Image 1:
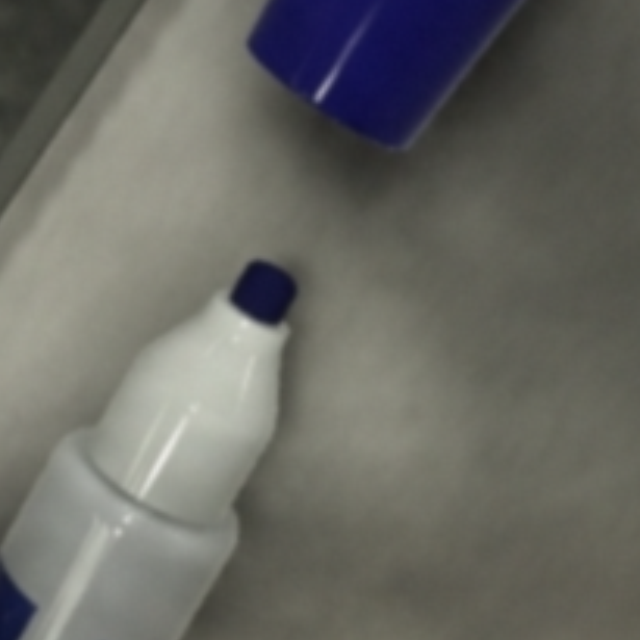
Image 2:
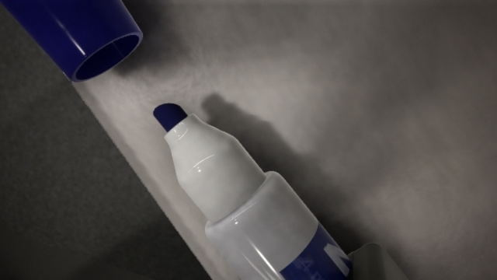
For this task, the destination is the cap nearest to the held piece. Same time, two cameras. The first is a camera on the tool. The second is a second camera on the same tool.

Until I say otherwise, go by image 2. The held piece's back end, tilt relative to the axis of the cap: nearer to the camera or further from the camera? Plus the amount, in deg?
nearer, 3°
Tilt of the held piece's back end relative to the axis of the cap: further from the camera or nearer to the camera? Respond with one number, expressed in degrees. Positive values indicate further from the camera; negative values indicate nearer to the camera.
-3
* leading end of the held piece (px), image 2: [158, 106]
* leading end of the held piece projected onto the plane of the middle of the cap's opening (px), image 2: [112, 45]
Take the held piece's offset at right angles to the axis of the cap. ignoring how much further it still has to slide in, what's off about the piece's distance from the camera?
it's too close
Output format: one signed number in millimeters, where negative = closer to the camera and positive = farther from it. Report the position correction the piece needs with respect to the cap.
4.8
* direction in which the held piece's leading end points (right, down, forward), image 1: [0.49, -0.82, -0.30]
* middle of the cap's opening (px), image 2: [108, 57]
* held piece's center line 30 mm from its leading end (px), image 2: [265, 236]
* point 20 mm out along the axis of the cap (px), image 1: [194, 297]
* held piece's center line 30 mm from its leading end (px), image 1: [108, 560]
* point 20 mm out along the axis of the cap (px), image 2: [174, 144]
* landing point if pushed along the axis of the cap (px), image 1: [369, 131]
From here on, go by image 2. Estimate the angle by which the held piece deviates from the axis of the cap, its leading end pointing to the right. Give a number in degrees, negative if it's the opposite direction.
-2
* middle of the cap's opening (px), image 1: [326, 95]
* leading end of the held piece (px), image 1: [280, 264]
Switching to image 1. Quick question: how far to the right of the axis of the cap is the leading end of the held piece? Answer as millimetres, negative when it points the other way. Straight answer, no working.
4.4
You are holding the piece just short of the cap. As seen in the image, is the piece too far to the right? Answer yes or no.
Yes
